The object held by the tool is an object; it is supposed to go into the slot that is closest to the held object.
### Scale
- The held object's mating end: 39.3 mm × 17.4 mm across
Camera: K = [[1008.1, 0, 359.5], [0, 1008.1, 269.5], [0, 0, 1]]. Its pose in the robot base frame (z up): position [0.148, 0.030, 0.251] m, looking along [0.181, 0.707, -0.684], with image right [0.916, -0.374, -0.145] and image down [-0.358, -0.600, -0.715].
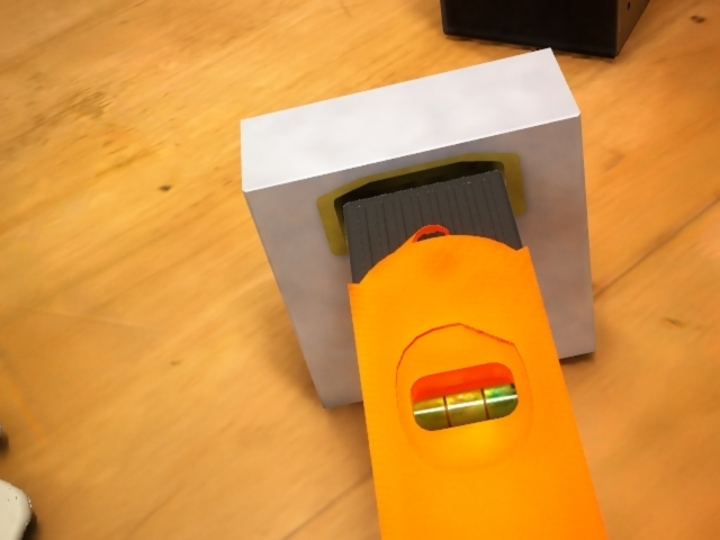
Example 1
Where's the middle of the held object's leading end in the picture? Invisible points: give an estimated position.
[423, 195]
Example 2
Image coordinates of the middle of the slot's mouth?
[422, 204]
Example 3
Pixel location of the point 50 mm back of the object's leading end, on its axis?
[458, 368]
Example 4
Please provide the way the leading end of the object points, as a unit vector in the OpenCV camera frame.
[-0.11, -0.79, 0.60]
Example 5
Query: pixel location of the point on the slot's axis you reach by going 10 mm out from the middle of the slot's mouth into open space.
[428, 229]
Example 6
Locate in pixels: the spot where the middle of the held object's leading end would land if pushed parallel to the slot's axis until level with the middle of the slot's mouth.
[420, 185]
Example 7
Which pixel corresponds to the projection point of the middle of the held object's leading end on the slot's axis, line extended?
[424, 214]
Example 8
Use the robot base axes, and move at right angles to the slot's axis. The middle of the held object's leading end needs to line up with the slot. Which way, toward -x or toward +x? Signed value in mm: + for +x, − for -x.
-0.3
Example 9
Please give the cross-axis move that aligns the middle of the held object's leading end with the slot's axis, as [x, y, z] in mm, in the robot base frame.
[-0.3, 0.1, -6.0]
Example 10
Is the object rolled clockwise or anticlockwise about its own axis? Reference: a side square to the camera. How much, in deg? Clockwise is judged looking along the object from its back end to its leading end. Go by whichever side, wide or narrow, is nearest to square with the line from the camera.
Anticlockwise, 1°
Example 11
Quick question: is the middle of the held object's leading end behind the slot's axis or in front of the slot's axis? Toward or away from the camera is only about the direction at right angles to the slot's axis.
In front
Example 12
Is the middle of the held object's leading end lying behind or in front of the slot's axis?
In front
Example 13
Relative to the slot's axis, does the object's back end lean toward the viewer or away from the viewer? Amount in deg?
Away, 10°
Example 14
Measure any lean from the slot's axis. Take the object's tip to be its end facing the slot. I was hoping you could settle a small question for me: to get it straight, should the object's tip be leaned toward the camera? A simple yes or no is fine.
No
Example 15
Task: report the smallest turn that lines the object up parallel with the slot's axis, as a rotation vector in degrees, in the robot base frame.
[-9, 3, 1]
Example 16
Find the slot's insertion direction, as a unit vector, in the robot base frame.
[0.28, 0.96, 0.00]
